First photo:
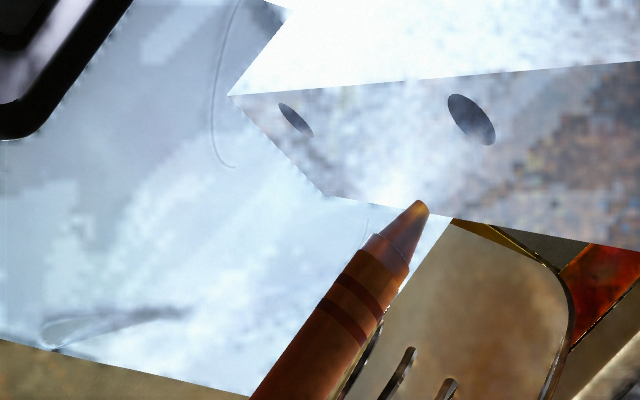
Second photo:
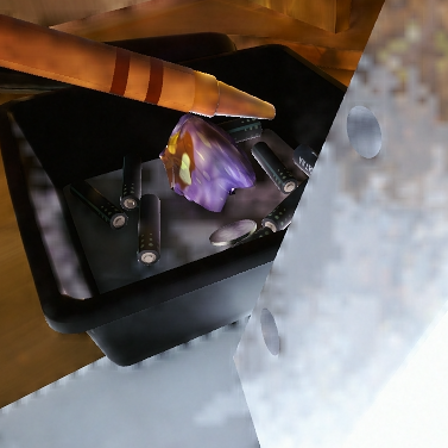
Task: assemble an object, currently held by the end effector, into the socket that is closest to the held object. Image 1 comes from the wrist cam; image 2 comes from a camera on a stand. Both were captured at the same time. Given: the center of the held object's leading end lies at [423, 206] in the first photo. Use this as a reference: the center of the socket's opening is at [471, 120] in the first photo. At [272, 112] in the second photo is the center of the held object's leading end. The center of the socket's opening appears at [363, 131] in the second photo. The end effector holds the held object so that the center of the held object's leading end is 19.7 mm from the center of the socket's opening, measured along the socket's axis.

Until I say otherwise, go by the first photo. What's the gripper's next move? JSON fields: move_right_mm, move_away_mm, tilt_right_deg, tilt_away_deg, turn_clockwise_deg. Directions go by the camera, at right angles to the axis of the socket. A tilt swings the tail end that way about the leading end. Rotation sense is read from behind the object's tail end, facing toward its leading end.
{"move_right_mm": -0.6, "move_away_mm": -0.1, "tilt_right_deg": 3, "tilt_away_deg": 5, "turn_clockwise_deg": 0}
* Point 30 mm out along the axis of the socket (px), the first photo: [391, 252]
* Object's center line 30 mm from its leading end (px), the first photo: [324, 348]
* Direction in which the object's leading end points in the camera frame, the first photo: [0.58, -0.73, 0.36]
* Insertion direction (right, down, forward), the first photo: [0.54, -0.79, 0.29]
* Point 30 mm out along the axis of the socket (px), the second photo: [214, 101]
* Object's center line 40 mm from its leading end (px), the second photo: [9, 41]
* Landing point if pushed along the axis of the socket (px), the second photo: [364, 130]
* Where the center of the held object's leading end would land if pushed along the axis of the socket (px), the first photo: [474, 122]

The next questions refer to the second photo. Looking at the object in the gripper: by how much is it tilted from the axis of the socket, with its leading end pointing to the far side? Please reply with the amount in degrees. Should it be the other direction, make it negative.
-5
